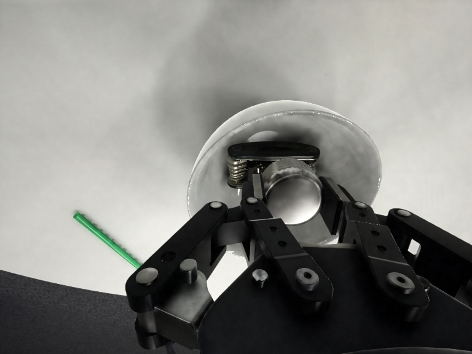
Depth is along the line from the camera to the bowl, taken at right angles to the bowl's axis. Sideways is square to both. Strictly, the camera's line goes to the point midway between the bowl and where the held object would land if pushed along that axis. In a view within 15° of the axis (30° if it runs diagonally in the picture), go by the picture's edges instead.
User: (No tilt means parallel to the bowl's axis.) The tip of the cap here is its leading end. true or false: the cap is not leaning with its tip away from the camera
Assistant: false
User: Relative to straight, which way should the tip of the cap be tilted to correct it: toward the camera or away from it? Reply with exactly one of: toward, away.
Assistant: toward
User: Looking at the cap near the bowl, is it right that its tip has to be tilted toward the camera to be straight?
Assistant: Yes
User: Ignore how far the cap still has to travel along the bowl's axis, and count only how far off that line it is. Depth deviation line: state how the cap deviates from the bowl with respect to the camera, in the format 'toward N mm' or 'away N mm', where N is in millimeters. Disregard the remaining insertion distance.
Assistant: toward 24.0 mm
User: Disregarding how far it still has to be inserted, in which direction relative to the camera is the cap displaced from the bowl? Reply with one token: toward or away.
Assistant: toward
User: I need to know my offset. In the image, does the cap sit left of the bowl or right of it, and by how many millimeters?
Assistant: Right of it, 6.7 mm
